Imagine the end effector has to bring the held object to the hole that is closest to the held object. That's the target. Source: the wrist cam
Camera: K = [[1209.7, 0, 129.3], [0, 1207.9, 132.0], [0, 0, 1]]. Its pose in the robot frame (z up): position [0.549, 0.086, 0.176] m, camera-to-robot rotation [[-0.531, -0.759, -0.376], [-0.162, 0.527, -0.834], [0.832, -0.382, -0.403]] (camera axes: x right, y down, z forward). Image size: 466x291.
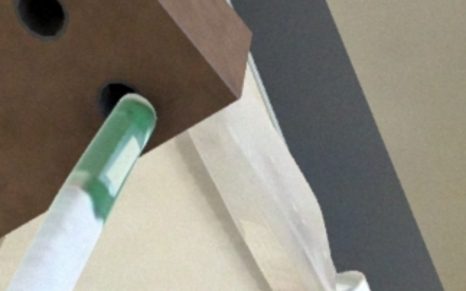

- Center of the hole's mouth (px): (121, 106)
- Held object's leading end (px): (138, 112)
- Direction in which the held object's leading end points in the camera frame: [0.32, -0.57, 0.76]
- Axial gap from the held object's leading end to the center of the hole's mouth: 2.1 mm
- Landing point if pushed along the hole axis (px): (139, 107)
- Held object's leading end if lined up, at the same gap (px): (120, 110)

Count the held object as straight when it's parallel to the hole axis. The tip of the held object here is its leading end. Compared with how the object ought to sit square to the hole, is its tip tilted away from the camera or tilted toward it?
Toward it

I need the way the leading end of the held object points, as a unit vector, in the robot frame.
[-0.02, -0.98, 0.18]

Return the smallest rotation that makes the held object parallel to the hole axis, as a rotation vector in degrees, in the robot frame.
[10, 0, 1]
